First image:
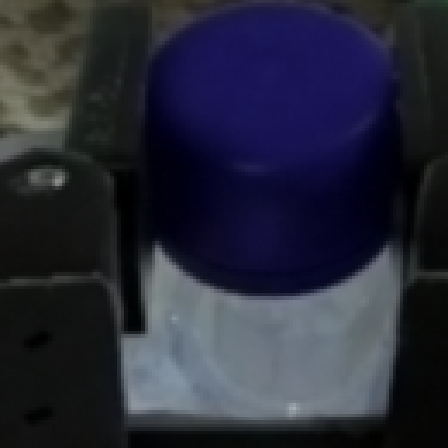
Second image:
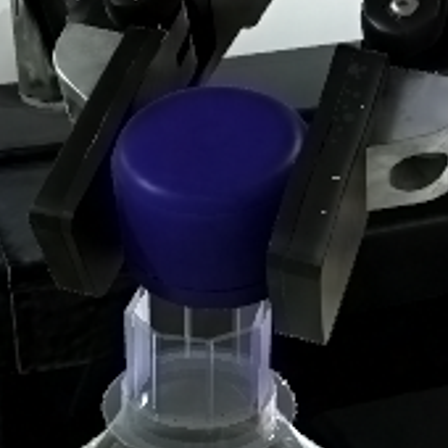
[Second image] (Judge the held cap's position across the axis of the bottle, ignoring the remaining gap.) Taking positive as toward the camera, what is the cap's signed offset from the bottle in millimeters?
+3 mm
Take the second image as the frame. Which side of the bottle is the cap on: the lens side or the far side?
the lens side
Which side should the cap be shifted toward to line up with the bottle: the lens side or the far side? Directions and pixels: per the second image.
the far side
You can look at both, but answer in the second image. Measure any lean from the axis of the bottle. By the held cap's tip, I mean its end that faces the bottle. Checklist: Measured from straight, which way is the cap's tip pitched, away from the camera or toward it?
The tip is pitched 17° away from the camera.
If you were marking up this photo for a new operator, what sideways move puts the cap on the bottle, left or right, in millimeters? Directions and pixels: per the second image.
Left, 3 mm
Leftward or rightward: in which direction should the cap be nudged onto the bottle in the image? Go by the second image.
Leftward
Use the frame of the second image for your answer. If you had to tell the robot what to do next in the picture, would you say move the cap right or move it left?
I'd say move it left.
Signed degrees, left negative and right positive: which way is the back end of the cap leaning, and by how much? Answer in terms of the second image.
-3°
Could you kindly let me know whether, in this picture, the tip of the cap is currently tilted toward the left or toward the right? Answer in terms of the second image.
The tip is tilted toward the right.
